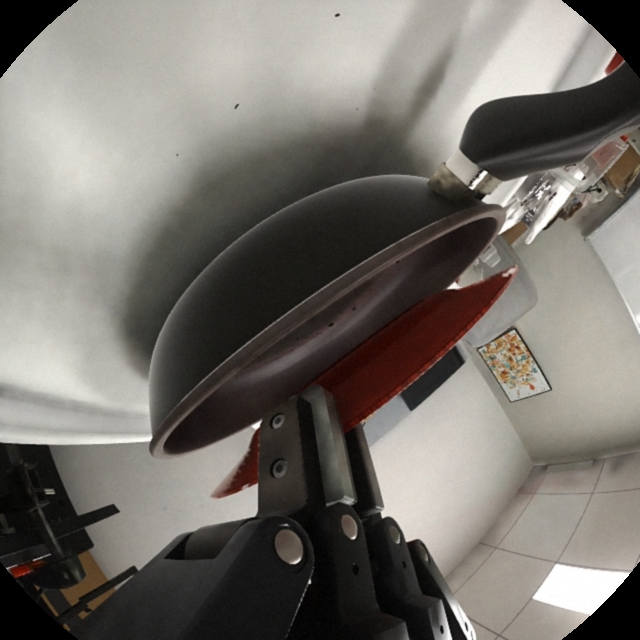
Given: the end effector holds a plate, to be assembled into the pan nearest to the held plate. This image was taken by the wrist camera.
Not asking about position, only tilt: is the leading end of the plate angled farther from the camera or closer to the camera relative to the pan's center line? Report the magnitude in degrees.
farther, 1°
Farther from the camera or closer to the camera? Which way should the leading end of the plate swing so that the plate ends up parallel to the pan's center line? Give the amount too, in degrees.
closer, 1°
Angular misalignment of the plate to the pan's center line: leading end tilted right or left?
left
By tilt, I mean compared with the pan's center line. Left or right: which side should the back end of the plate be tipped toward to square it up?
Left
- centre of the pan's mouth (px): x=344, y=356
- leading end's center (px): x=350, y=363
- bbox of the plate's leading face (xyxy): [263, 295, 431, 423]
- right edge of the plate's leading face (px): x=427, y=302
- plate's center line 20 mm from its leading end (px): x=366, y=385
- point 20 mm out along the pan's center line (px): x=359, y=377
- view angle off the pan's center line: 85°
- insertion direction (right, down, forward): [-0.55, -0.79, 0.25]
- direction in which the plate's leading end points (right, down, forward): [-0.58, -0.77, 0.25]
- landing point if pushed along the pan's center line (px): x=344, y=355
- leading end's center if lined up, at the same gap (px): x=350, y=364
